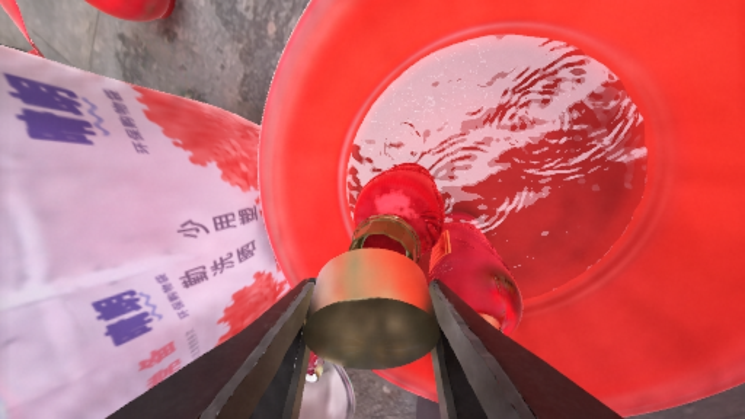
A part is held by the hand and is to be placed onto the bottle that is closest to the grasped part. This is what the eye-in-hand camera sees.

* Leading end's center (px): (371, 287)
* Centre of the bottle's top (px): (379, 263)
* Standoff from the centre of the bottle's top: 35.3 mm
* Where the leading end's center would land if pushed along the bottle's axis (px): (386, 249)
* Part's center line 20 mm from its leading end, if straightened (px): (357, 323)
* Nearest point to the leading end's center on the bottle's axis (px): (363, 304)
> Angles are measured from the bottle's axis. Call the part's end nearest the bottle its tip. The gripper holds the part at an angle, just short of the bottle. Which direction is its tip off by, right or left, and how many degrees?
Left, 17 degrees
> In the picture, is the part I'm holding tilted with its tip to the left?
Yes
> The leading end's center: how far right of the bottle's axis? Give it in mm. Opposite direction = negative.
0.7
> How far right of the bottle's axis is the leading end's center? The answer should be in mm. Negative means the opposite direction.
0.7
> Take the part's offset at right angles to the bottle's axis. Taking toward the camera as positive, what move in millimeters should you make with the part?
-10.9 mm
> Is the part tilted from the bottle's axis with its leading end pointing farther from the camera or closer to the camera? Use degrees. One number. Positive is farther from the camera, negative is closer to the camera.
-9
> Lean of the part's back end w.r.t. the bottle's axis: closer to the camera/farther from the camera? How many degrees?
Farther, 9°
